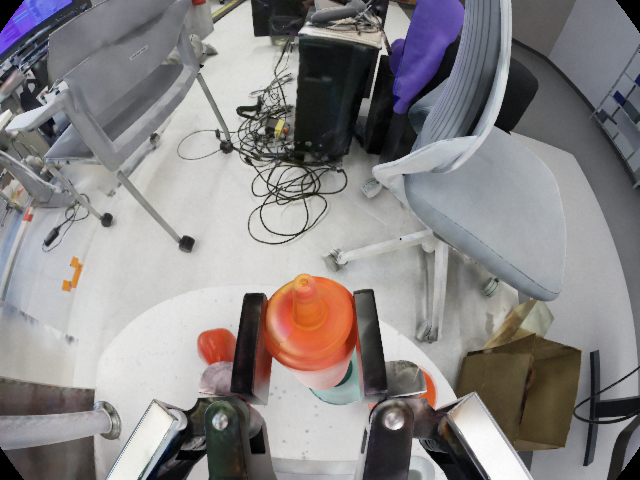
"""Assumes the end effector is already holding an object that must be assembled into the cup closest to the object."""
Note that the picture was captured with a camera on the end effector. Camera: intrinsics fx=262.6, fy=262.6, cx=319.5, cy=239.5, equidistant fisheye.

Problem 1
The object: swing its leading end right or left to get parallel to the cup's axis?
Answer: left

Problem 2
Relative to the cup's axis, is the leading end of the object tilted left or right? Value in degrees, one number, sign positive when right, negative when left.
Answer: 4

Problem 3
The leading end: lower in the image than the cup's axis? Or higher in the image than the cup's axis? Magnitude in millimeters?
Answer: 5.0 mm higher

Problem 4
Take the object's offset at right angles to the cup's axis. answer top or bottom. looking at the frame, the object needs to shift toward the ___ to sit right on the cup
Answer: bottom

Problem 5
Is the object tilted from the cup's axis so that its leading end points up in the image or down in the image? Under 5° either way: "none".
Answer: down

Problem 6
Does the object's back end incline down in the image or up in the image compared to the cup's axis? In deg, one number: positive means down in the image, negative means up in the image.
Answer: -7
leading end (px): (320, 364)
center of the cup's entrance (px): (341, 371)
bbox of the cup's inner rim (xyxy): [306, 338, 375, 403]
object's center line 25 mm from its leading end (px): (319, 359)
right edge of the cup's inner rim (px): (375, 369)
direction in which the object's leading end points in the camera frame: [0.02, 0.55, 0.84]
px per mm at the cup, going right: 1.5
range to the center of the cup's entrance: 18.0 cm
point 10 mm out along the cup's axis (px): (343, 371)

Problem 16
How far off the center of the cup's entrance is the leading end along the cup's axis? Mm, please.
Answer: Hard to tell from nearly end-on: probably 0 to 16 mm. A look from the side would settle it.
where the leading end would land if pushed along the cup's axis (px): (320, 364)
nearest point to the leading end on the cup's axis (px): (342, 371)
